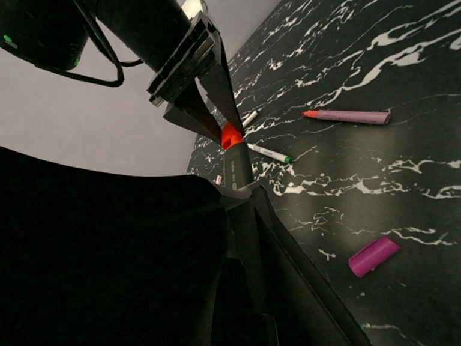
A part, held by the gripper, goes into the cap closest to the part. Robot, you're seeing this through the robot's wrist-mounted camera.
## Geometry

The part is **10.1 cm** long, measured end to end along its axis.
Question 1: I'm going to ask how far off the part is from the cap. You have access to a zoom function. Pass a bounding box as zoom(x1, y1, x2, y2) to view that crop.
zoom(190, 80, 290, 180)
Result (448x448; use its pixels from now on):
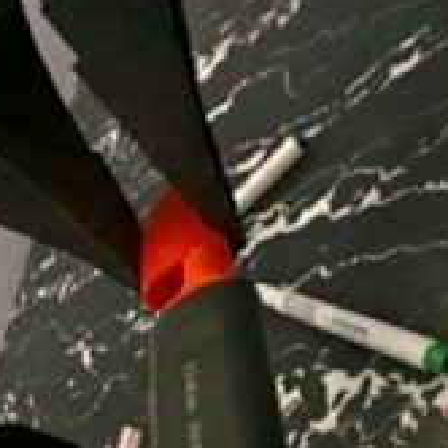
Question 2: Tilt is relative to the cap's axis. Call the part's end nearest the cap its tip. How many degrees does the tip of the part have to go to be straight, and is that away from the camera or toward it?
7°, toward the camera
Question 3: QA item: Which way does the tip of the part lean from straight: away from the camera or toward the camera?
The tip leans 7° away from the camera.
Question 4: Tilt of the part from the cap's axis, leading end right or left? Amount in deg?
0 deg
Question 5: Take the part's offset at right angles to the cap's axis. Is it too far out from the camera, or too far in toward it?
Too far in toward the camera, 13.4 mm.
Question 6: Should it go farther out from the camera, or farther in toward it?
Farther out from the camera, 13.4 mm.
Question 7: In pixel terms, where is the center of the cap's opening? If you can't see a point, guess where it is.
x=186, y=285
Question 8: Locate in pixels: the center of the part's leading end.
x=197, y=248
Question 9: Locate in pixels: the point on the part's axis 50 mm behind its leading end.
x=211, y=392
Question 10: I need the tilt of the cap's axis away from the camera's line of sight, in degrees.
44 deg
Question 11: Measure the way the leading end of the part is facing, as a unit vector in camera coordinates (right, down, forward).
[-0.04, -0.75, 0.66]
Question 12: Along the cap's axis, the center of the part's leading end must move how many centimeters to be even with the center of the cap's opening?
0.12 cm
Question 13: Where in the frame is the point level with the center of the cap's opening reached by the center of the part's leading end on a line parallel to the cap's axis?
x=197, y=245
